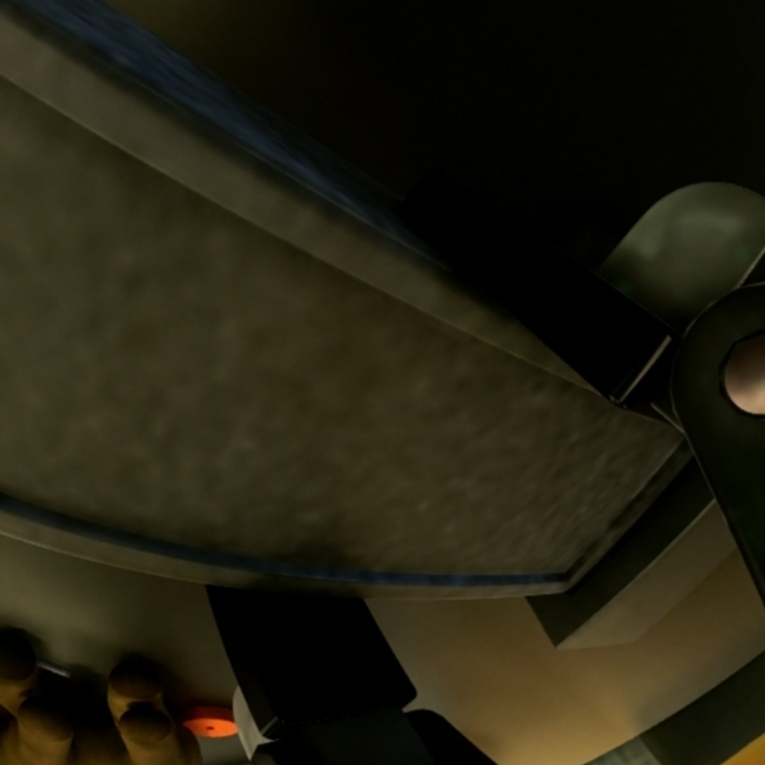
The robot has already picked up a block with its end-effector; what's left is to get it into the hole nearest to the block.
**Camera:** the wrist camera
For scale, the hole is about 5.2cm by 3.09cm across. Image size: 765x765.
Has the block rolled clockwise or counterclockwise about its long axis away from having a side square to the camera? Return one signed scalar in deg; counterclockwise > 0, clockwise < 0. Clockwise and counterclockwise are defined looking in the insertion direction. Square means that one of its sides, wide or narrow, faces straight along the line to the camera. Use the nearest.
-31
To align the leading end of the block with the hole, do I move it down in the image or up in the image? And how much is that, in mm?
0.1 mm up
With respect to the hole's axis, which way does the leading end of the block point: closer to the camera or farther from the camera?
farther
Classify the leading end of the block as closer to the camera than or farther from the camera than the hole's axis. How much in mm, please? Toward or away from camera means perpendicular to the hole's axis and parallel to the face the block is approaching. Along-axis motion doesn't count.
0.2 mm closer
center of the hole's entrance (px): [611, 472]
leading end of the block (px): [604, 471]
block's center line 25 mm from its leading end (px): [536, 454]
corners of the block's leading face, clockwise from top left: [633, 349], [723, 426], [571, 591], [505, 502]
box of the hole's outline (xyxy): [510, 347, 735, 598]
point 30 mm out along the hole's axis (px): [520, 441]
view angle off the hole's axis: 35 deg
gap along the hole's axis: 2.7 mm
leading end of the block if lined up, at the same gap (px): [604, 470]
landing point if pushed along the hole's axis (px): [611, 473]
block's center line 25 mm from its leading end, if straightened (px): [529, 445]
